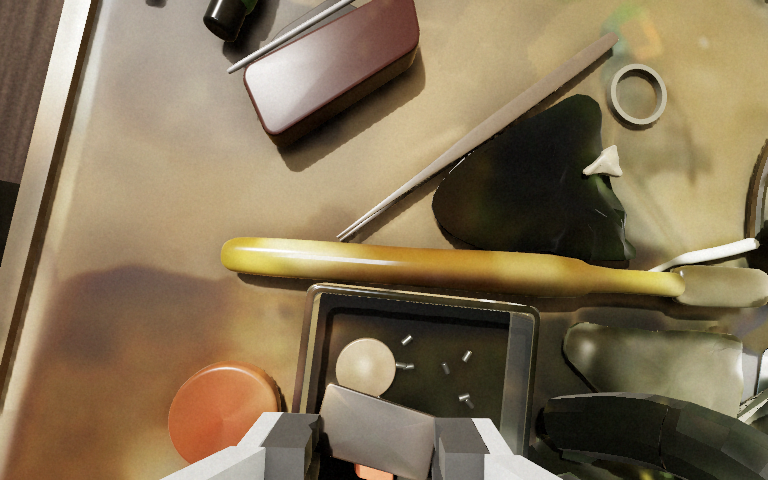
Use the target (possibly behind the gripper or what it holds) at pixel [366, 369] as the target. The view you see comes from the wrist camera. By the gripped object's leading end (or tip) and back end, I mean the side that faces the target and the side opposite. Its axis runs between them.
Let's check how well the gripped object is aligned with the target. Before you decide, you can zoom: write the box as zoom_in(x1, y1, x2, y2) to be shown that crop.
zoom_in(280, 240, 520, 480)
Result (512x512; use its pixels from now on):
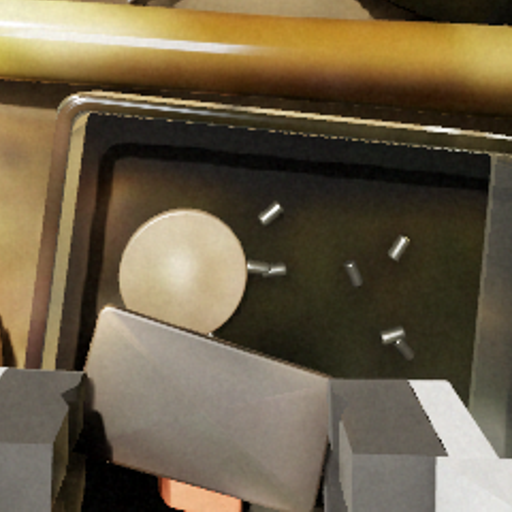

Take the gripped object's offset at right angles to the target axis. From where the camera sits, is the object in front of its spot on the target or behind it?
behind

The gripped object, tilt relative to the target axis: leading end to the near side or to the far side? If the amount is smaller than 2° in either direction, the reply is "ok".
Far side

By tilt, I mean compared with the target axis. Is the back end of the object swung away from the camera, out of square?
No

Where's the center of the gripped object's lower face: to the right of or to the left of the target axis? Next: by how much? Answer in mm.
Right, 0.8 mm

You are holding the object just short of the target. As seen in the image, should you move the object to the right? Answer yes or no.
No

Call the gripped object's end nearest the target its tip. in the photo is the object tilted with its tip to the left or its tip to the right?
right

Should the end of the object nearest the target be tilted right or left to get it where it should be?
left
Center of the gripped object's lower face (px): (205,403)

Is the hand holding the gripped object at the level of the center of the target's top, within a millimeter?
No
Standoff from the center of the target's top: 20.6 mm
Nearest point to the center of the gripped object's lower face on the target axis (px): (191,340)
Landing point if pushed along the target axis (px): (195,326)
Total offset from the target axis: 7.9 mm
